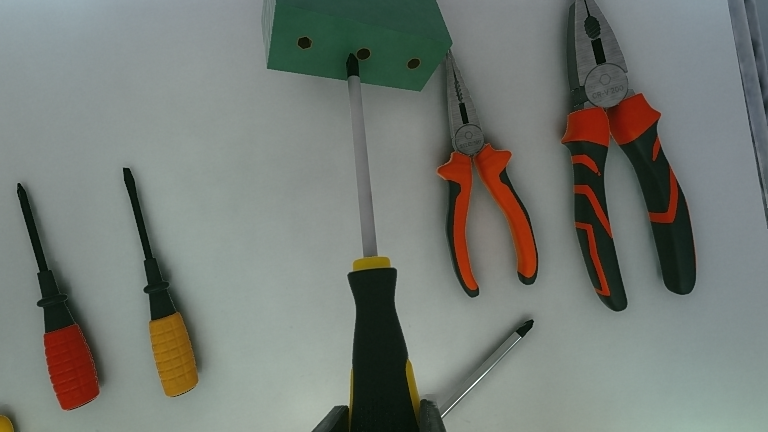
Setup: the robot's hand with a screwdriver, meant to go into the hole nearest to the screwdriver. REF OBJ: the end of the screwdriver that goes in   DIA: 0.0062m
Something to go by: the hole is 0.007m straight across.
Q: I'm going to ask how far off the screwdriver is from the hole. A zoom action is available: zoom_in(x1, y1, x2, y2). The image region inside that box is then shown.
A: zoom_in(310, 10, 410, 110)
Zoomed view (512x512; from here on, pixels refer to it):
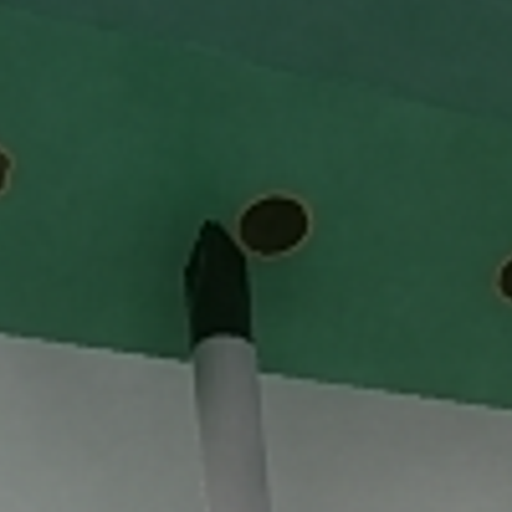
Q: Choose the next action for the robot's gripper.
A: Tilt the screwdriver's back end 7 degrees to the right and 7 degrees nearer to the camera, pivoting on its leading end. Move the screwdriver 5.9 mm to the right and 2.5 mm further from the camera. Then push it straight in.
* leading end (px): (211, 226)
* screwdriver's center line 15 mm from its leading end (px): (224, 360)
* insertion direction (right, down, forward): [-0.21, -0.91, 0.35]
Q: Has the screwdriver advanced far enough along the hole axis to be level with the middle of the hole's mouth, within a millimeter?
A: yes
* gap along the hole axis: 0.6 mm
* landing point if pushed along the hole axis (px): (210, 221)
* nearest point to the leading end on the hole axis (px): (274, 230)
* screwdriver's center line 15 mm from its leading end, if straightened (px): (240, 344)
